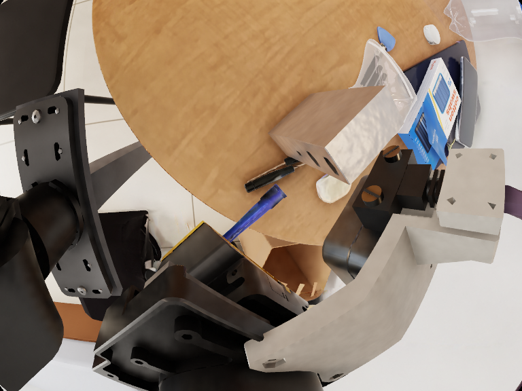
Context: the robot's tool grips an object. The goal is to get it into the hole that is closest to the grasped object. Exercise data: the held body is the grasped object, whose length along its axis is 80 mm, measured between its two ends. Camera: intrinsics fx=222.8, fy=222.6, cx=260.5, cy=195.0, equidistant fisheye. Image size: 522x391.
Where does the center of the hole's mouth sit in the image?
[313, 159]
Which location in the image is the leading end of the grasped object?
[281, 189]
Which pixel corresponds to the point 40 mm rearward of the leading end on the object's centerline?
[236, 231]
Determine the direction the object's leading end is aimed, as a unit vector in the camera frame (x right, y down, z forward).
[0.74, -0.68, -0.03]
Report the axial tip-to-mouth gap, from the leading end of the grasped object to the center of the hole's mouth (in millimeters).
27.5 mm
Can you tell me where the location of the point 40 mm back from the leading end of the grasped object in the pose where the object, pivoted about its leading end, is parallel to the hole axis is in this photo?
[237, 232]
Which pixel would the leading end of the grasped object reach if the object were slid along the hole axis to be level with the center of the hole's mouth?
[311, 160]
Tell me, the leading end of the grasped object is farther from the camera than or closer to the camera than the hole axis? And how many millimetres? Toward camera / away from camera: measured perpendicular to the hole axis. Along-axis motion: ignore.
Can't tell exactly from this view: probably between 1.0 mm closer and 11.0 mm farther. A closer look or another angle would help.
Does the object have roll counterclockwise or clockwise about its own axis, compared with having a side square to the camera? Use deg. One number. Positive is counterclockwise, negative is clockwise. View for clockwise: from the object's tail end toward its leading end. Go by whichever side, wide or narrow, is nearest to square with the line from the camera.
-28
